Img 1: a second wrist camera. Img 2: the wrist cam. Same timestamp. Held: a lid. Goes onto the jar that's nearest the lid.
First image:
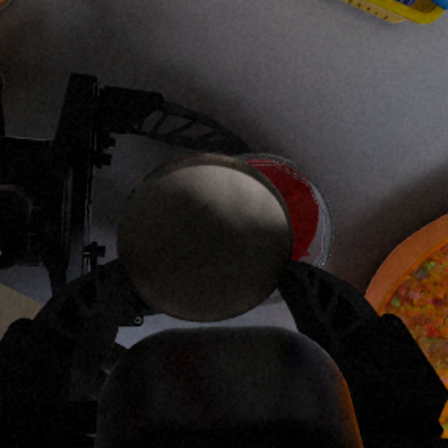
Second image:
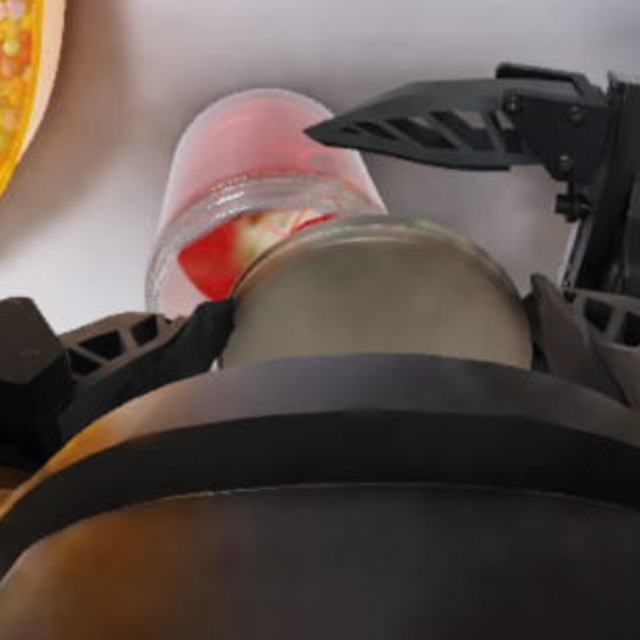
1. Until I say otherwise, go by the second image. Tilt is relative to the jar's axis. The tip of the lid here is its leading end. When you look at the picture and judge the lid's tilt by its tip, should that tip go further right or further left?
The tip should go further left.
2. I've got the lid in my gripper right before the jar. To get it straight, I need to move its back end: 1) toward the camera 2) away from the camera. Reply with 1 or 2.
2
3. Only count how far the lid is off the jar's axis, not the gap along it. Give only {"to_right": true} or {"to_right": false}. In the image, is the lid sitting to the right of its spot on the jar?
{"to_right": true}
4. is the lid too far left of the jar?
no
